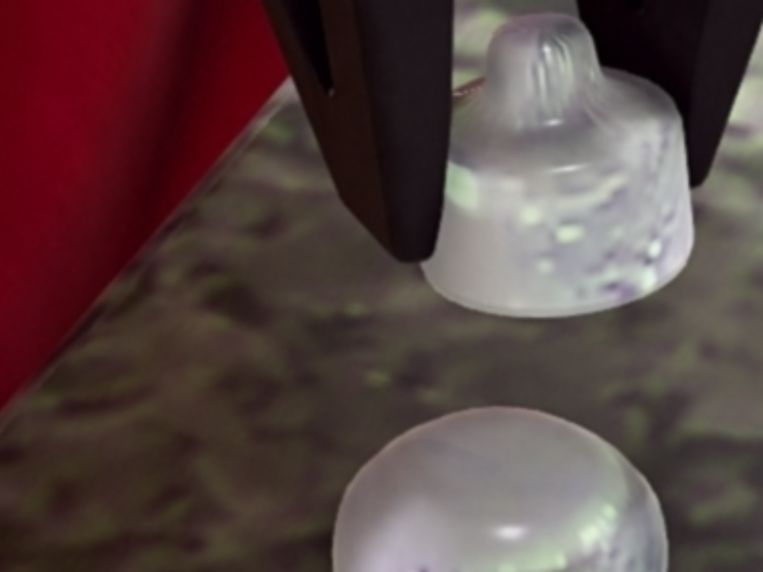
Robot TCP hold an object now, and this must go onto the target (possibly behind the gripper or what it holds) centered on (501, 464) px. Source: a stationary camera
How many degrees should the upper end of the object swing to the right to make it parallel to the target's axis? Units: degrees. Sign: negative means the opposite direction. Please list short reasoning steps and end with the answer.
Lower end at (556,258)
20 mm back along its center line: (539,39)
If it were straight, that would be at (563,64)
The difference has a component of 24.3 px to the left
At about 12.46 px/mm, that's 24.3 / 12.46 = 2.0 mm
Its upper end leans asin(2.0 / 20) = 6° that way, so its lower end points to the right
So: 6

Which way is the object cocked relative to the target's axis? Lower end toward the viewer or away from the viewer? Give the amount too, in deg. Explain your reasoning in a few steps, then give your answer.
If it were straight, the object would be seen about 51° from end-on
It's seen about 63° from end-on
Its upper end leans 63 - 51 = 12° away from the viewer, so its lower end points toward the viewer
So: Toward, 12 degrees

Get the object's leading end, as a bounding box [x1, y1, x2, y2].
[420, 198, 694, 322]

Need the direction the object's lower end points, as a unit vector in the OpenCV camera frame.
[0.12, 0.87, 0.48]

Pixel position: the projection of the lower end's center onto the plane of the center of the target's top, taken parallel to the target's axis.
(549,466)

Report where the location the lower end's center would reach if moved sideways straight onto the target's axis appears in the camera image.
(506,257)

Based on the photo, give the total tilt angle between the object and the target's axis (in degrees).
13 degrees
